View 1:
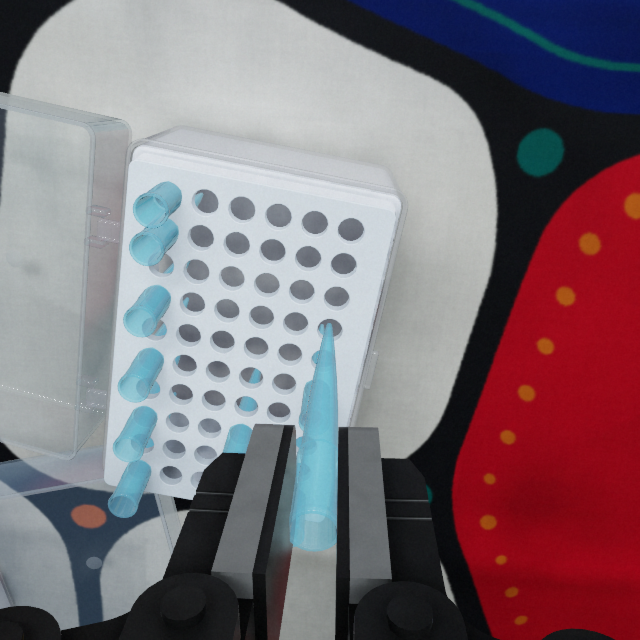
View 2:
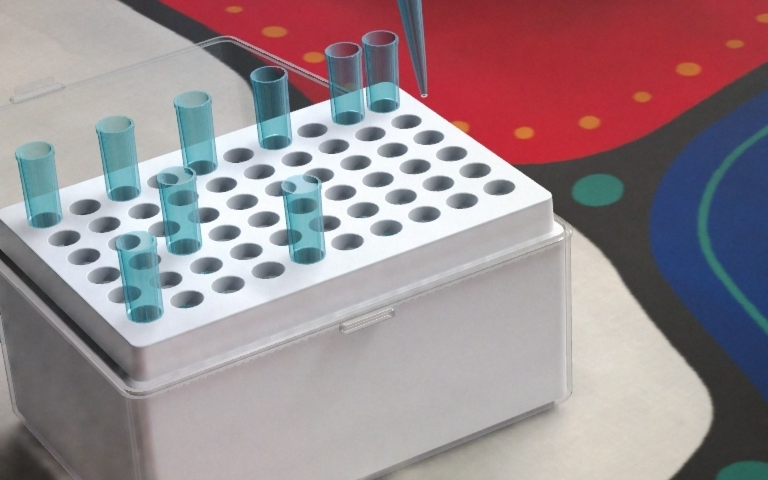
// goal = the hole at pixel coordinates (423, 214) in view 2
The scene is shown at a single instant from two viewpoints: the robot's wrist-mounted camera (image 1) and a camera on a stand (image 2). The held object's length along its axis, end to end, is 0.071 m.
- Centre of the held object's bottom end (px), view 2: [424, 95]
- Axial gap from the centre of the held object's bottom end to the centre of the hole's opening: 29 mm
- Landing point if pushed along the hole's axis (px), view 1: [331, 287]
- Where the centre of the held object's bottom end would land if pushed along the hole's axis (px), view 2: [431, 206]
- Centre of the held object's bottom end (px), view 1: [329, 325]
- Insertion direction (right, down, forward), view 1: [0.04, -0.38, 0.92]
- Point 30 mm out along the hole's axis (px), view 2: [416, 100]
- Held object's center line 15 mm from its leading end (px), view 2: [415, 39]
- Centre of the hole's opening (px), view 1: [336, 299]
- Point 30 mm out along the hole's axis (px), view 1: [334, 339]
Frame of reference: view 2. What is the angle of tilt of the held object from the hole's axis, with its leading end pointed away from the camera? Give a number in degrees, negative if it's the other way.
3
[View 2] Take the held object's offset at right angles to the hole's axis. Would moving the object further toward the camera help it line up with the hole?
Yes
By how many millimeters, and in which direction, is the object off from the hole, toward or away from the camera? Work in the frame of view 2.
4 mm away from the camera
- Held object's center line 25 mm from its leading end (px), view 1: [324, 378]
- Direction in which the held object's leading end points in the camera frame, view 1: [0.05, -0.47, 0.88]
